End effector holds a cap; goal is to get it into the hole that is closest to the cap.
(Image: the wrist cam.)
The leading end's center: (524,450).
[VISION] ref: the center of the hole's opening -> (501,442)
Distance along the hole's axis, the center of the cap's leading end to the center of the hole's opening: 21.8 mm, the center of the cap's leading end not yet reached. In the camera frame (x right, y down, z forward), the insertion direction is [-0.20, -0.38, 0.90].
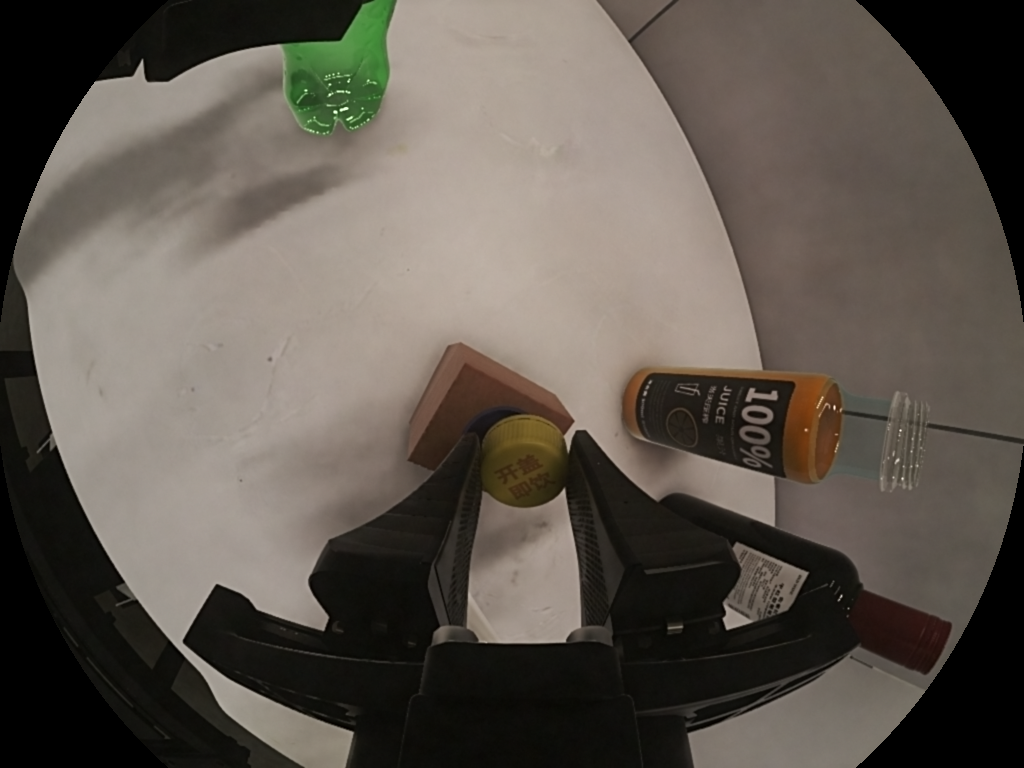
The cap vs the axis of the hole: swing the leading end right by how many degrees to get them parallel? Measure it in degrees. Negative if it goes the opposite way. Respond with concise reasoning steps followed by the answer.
Leading end at (524,450)
10 mm back along its center line: (524,467)
If it were straight, that would be at (530,466)
The difference has a component of 6.3 px left
At about 2.94 px/mm, that's 6.3 / 2.94 = 2.1 mm
Its rear end leans asin(2.1 / 10) = 12° that way, so its leading end points right
=> -12
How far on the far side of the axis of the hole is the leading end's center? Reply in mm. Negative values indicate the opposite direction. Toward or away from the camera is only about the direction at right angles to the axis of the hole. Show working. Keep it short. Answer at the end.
Leading end at (524,450), hole at (501,442)
Gap along the axis ≈ 21.8 mm
Pushed straight in, it lands at (512,422)
Its miss has a component of 15.5 px to the near side
Scale that way ≈ 2.0 px/mm
Offset = 15.5 / 2.0 = 7.8 mm
=> -7.8
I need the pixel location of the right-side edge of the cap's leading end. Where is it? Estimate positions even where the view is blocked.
(565,440)
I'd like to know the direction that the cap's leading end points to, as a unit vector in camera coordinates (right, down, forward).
[0.02, -0.41, 0.91]
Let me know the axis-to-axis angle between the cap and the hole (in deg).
13°
